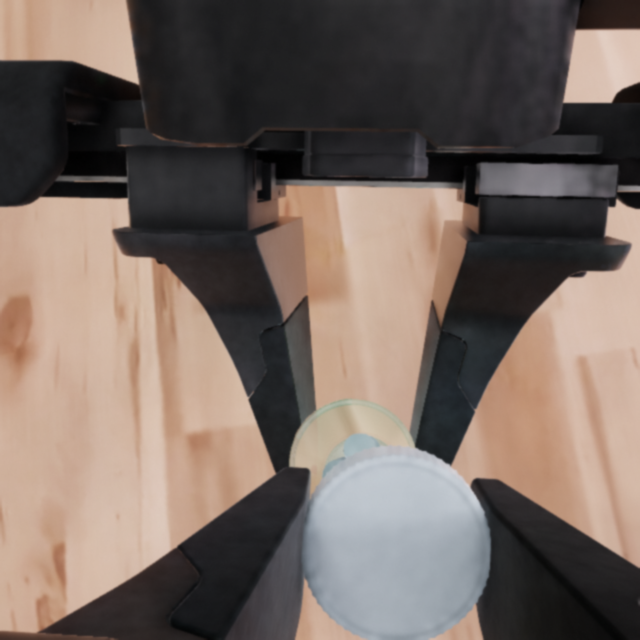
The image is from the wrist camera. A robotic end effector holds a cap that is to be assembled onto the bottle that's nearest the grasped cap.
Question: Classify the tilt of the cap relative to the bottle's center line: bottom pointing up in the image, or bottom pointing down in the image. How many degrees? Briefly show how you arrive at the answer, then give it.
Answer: Bottom at (392,534)
10 mm back along its center line: (397,560)
If it were straight, that would be at (394,538)
The difference has a component of 22.4 px down in the image
At about 8.08 px/mm, that's 22.4 / 8.08 = 2.8 mm
Its top leans asin(2.8 / 10) = 16° that way, so its bottom points up in the image
=> up, 16°
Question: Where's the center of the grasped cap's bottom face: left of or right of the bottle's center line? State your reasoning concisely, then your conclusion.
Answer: Bottom at (392,534), bottle at (352,463)
Gap along the axis ≈ 18.3 mm
Pushed straight on, it lands at (390,529)
Its miss has a component of 35.9 px right
Scale that way ≈ 5.76 px/mm
Offset = 35.9 / 5.76 = 6.2 mm
=> right
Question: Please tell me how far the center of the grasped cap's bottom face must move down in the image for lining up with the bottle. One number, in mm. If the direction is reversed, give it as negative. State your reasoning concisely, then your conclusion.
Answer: Bottom at (392,534), bottle at (352,463)
Gap along the axis ≈ 18.3 mm
Pushed straight on, it lands at (390,529)
Its miss has a component of 66.8 px down in the image
Scale that way ≈ 5.94 px/mm
Offset = 66.8 / 5.94 = 11.2 mm
=> -11.2
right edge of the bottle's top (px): (418,462)
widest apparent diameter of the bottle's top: 133 px
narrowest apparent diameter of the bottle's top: 128 px
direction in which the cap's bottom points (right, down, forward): [0.04, -0.01, 1.00]
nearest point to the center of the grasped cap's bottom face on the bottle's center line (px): (348,456)
